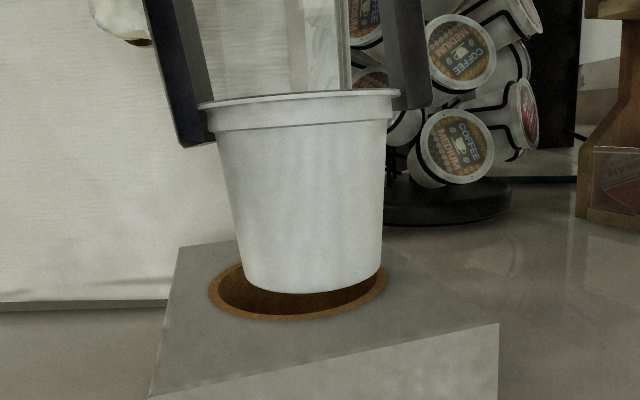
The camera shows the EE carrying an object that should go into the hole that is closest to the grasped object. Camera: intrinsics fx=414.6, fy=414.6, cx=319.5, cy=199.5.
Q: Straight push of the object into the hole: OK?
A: No. Shift the object 4 mm left and 1 mm away from the camera. Then push it straight in.
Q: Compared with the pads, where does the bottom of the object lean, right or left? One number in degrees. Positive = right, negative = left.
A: -6
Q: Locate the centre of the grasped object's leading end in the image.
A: (312, 267)
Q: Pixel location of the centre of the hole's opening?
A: (297, 277)
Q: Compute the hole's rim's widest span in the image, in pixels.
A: 159 px
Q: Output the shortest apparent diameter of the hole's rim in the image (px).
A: 61 px
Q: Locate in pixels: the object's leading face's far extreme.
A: (310, 248)
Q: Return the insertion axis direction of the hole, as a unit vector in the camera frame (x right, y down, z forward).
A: [0.06, 0.98, 0.20]
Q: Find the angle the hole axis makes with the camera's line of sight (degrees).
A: 68°
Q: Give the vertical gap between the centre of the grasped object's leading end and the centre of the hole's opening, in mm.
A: 3 mm
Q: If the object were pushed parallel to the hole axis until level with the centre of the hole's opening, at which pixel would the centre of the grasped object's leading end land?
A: (313, 277)
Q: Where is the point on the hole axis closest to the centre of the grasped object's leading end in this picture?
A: (297, 267)
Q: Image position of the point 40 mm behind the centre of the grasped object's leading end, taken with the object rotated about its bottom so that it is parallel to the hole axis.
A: (302, 118)
